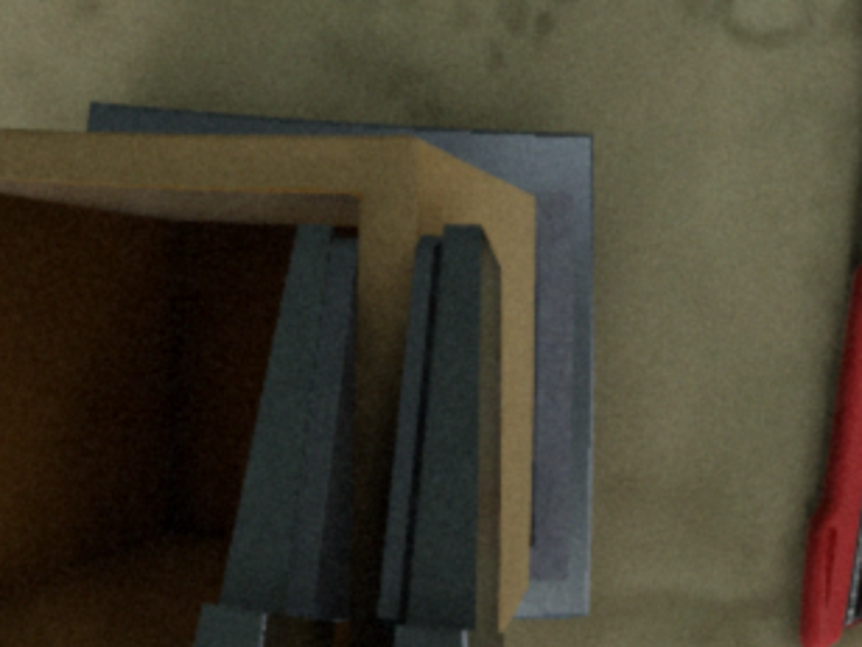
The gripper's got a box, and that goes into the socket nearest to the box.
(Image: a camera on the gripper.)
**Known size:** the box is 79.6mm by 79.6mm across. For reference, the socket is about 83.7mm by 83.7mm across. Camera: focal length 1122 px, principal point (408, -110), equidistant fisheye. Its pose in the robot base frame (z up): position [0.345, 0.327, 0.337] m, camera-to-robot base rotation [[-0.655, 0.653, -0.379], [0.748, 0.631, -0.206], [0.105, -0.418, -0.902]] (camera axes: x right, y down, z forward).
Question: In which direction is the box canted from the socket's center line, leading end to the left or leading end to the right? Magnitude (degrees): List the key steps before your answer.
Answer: Leading end at (335, 388)
50 mm back along its center line: (240, 415)
If it were straight, that would be at (348, 392)
The difference has a component of 107.5 px to the left
At about 6.36 px/mm, that's 107.5 / 6.36 = 16.9 mm
Its rear end leans asin(16.9 / 50) = 20° that way, so its leading end points to the right
Answer: 20° right

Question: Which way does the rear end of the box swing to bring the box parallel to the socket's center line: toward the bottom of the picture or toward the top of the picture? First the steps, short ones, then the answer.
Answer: Leading end at (335, 388)
50 mm back along its center line: (240, 415)
If it were straight, that would be at (348, 392)
The difference has a component of 27.2 px toward the bottom of the picture
At about 6.15 px/mm, that's 27.2 / 6.15 = 4.4 mm
Its rear end leans asin(4.4 / 50) = 5° that way, so its leading end points toward the top of the picture
Answer: Up

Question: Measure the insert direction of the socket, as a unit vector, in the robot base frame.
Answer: [0.00, 0.00, -1.00]

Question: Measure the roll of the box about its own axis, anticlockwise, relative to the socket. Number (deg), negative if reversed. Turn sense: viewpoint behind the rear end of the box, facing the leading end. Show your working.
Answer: Across its leading end, its midline runs from (331, 575) to (340, 195)
Matched to the socket, that would run from (330, 575) to (341, 195)
So it's rolled about 0°
Answer: 0

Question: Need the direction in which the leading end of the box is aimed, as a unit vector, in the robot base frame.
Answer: [-0.29, 0.20, -0.94]

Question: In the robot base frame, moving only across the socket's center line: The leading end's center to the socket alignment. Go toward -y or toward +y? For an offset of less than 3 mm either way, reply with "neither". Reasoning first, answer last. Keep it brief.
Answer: Move to the right ≈ 10.9 mm, along [-0.66, 0.75, 0.00]
Move toward the bottom of the picture ≈ -1.1 mm, along [0.75, 0.66, 0.00]
y: 10.9 × 0.75 + -1.1 × 0.66 = 7.4 mm
Answer: +y

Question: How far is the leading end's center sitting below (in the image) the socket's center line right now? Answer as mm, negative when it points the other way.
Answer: 1.1

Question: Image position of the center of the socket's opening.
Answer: (370, 382)

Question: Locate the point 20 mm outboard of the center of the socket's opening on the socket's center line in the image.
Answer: (376, 383)

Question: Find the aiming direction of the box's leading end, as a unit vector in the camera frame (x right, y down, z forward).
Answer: [0.24, 0.33, 0.91]

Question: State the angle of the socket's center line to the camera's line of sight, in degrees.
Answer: 4

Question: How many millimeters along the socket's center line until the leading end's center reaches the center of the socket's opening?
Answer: Unclear from nearly end-on: about 41 to 71 mm. A look from the side would help.

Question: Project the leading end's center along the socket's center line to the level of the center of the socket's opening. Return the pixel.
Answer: (326, 386)

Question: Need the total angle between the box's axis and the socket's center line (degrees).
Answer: 20
